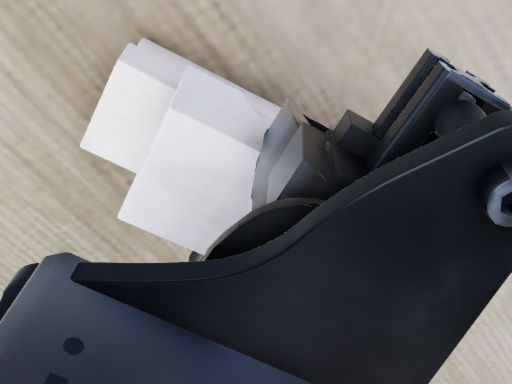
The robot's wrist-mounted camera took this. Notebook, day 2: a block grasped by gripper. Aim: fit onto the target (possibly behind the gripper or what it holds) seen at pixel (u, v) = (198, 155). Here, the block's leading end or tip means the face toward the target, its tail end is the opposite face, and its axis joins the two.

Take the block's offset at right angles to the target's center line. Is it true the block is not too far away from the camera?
Yes

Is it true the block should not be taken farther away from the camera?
No

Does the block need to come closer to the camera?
No.

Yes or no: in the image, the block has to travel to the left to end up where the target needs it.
Yes

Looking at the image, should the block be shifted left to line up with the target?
Yes

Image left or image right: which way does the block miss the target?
Image right

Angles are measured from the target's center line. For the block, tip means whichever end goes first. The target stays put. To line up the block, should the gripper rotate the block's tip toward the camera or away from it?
Rotate the tip 3.4° toward the camera.

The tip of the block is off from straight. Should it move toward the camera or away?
toward

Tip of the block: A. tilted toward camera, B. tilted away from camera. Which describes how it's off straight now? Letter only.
B

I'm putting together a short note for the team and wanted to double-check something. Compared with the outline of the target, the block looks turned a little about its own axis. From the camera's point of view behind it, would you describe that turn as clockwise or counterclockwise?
Counterclockwise

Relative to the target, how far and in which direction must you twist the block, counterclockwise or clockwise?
Twist it 1.8° clockwise.

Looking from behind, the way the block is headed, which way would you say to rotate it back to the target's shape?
Clockwise.
